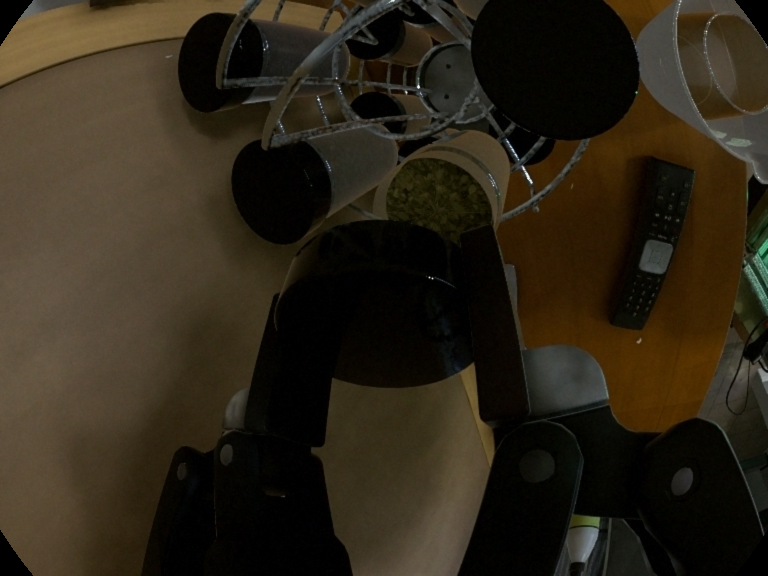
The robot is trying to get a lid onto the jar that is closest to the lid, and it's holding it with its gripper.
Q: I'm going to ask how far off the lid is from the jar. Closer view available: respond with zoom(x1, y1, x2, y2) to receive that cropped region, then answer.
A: zoom(200, 90, 570, 460)
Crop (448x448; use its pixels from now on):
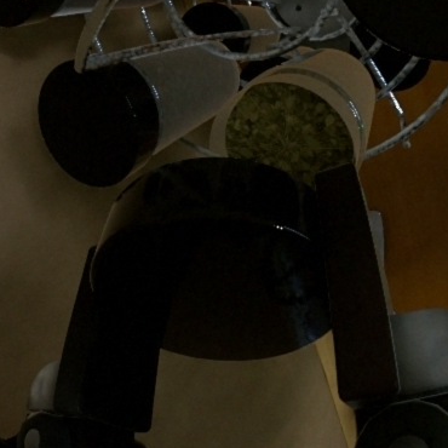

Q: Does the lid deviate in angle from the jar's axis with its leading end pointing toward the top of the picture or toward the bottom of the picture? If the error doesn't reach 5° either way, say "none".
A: up

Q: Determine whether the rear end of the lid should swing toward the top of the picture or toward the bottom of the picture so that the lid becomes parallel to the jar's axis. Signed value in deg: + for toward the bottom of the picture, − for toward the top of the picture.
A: -12

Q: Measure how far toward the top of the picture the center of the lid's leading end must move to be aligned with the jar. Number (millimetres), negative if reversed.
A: +7

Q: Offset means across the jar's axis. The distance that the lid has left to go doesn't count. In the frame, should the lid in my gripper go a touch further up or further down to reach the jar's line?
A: up

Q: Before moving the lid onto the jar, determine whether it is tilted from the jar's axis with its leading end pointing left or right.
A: left

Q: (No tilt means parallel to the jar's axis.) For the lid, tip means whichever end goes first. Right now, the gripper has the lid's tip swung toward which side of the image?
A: Left
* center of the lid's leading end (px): [222, 253]
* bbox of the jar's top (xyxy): [225, 81, 353, 206]
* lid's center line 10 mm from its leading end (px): [218, 296]
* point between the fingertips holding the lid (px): [226, 228]
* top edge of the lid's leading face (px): [220, 155]
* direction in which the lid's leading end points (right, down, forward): [0.07, -0.74, 0.67]
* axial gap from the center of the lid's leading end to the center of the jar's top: 43 mm
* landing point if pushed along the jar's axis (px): [282, 168]
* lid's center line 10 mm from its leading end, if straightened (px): [199, 285]
